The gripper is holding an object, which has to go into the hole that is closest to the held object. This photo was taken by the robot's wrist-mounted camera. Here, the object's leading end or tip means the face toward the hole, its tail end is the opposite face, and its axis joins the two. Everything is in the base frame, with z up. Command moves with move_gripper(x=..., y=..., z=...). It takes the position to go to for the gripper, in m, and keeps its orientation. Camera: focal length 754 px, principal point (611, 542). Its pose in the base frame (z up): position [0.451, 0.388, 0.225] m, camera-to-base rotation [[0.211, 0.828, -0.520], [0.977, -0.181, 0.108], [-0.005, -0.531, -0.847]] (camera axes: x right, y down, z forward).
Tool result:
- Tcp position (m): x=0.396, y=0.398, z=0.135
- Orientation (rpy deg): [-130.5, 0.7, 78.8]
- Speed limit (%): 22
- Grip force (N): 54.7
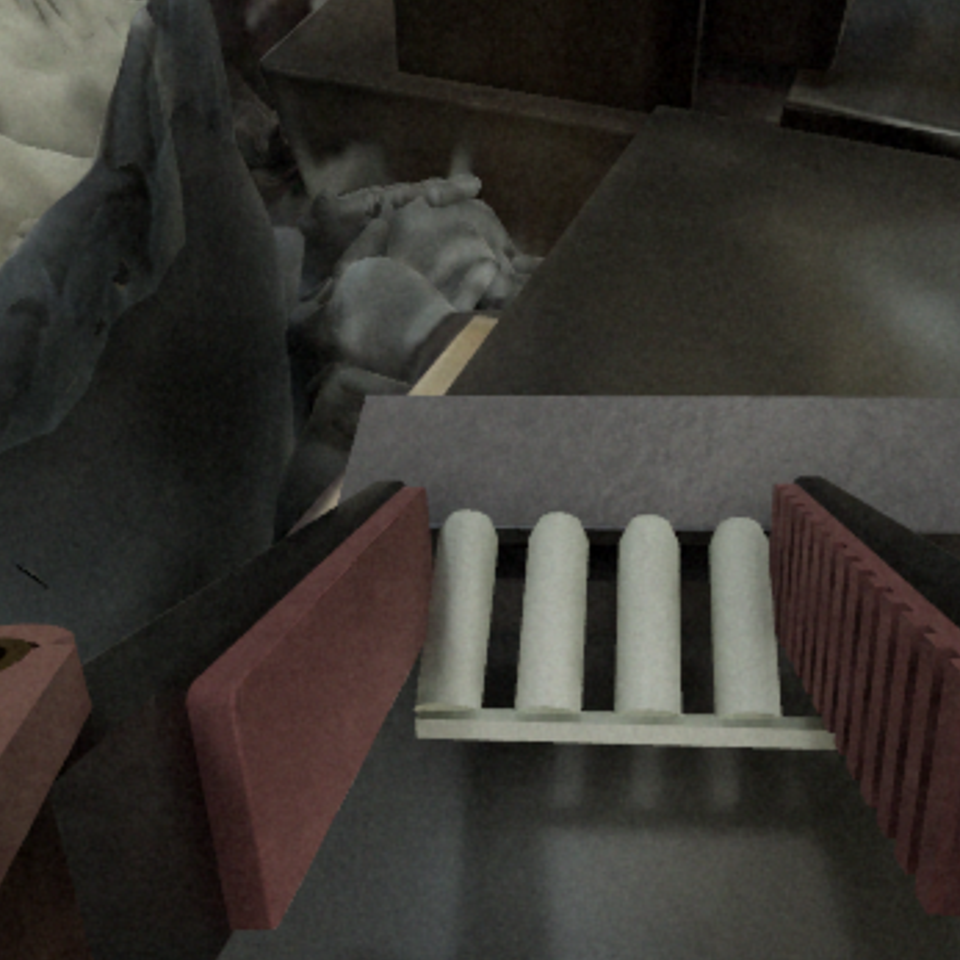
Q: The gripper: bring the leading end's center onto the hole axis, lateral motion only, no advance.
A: move_gripper(x=0.396, y=0.397, z=0.121)
